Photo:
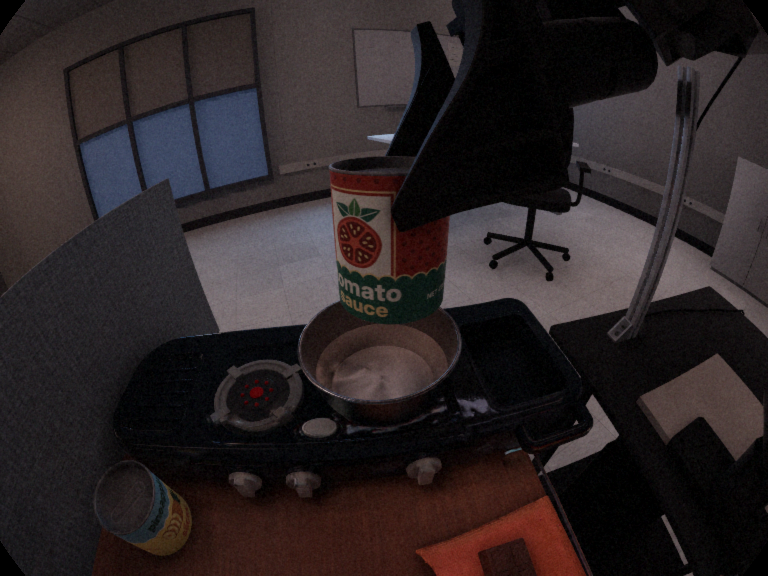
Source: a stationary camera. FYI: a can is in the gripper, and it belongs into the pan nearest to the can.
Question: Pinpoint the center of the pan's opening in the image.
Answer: (378,337)
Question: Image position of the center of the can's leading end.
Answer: (391,294)
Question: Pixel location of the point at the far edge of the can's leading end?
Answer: (388,270)
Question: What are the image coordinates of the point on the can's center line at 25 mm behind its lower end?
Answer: (391,258)
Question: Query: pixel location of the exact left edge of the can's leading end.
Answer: (339,295)
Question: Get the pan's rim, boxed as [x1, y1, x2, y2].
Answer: [301, 293, 457, 399]
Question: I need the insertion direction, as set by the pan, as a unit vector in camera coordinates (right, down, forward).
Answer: [0.05, 0.84, 0.54]
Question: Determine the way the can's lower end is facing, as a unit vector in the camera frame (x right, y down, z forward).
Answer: [0.01, 0.86, 0.51]
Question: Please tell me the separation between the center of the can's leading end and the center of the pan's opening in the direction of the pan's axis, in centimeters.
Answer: 3.97
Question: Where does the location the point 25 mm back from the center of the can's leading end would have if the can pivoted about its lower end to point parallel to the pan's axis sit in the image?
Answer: (389,259)
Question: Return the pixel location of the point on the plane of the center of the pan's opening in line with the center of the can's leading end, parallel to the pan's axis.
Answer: (393,341)
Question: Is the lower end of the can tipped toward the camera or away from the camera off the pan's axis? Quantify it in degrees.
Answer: 2 degrees toward
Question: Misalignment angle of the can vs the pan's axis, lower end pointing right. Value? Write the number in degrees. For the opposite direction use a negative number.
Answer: -3
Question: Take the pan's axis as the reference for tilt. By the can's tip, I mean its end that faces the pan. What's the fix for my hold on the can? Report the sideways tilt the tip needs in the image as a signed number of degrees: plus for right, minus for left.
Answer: 3°
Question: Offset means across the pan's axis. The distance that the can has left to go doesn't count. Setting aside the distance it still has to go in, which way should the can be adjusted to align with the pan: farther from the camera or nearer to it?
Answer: Farther
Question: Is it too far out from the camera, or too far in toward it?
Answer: Too far in toward the camera, 5.4 mm.
